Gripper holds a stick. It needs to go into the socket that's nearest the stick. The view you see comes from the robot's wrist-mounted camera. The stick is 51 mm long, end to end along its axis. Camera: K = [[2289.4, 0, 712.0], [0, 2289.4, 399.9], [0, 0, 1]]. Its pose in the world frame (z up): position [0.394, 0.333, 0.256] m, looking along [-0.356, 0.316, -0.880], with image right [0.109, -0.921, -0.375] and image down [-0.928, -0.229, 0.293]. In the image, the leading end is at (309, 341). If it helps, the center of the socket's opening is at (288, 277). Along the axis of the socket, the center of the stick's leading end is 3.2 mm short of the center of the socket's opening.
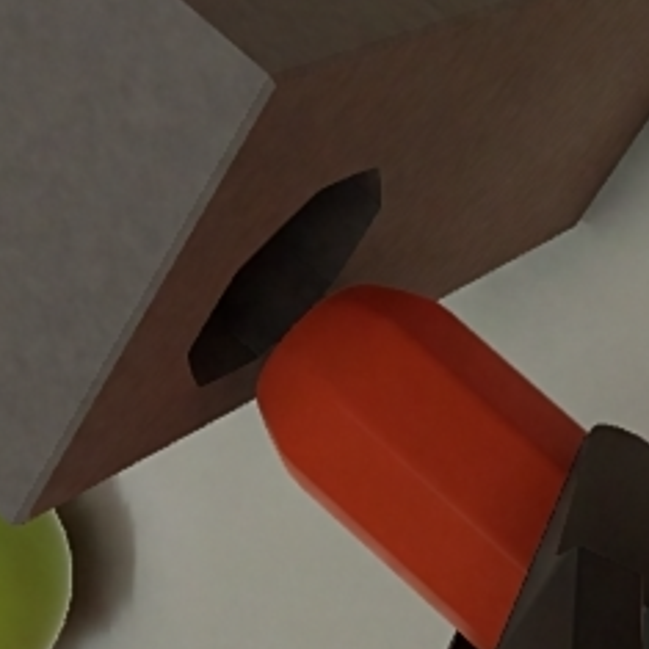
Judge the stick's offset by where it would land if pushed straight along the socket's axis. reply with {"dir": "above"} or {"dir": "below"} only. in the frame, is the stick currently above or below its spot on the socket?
{"dir": "below"}
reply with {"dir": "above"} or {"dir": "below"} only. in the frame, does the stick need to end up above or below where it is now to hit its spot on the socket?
{"dir": "above"}
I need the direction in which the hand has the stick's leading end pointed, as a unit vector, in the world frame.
[0.46, 0.89, -0.06]
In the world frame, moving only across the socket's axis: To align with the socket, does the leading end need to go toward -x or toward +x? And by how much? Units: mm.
+x, 5 mm
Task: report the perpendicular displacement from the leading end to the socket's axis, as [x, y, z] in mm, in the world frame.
[4.8, -2.6, 3.5]
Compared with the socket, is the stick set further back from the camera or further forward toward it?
Further back
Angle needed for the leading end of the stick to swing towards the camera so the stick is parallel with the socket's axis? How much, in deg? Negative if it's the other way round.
4
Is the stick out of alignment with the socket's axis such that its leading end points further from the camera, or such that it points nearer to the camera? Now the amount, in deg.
further, 4°
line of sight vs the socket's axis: 74°
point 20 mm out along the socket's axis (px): (477, 442)
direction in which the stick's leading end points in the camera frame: [-0.75, -0.64, 0.17]
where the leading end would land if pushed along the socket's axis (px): (280, 316)
